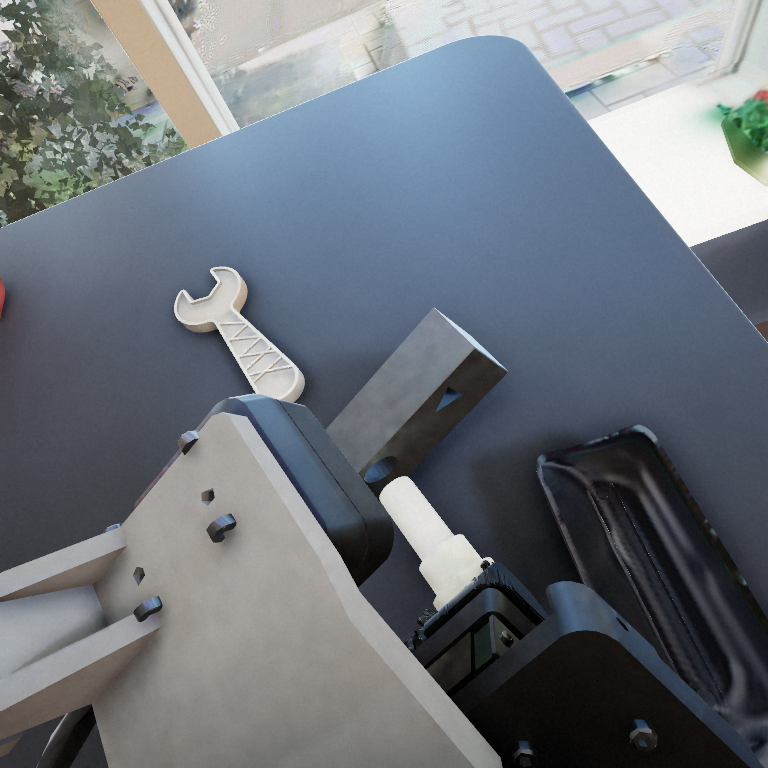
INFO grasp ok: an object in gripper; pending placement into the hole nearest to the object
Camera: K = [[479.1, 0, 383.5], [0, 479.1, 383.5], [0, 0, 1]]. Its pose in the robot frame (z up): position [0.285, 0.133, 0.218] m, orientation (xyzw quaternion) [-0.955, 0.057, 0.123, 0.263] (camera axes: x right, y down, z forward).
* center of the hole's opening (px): (381, 469)
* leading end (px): (393, 487)
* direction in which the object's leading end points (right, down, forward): [-0.55, -0.65, 0.53]
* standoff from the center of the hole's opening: 10.9 mm
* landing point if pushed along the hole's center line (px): (379, 467)
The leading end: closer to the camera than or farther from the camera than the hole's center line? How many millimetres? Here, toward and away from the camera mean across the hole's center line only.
2.0 mm closer
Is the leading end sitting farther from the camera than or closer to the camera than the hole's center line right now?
closer
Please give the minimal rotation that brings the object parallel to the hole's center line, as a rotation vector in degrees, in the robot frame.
[-1, -1, -1]
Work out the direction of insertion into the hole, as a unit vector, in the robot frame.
[-0.51, 0.86, 0.00]
